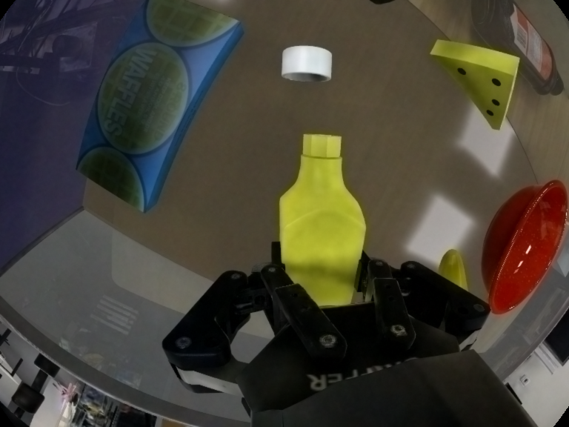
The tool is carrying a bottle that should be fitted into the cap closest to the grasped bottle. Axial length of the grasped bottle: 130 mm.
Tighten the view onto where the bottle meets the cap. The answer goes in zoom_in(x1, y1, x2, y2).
zoom_in(180, 20, 440, 280)
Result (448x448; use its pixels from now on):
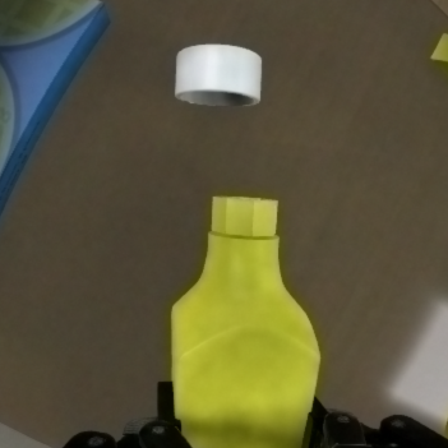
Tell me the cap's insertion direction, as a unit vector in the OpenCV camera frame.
[0.03, -0.93, -0.37]
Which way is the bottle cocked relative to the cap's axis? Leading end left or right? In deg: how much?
Left, 1°
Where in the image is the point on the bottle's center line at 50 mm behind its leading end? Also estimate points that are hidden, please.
(237, 339)
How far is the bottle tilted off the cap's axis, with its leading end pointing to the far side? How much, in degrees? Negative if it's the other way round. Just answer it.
0
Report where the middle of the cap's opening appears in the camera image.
(217, 98)
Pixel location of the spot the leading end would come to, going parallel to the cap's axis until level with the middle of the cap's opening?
(250, 102)
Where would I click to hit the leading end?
(245, 198)
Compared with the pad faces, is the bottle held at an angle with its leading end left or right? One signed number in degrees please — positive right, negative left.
0
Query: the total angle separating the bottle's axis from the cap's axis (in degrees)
1°
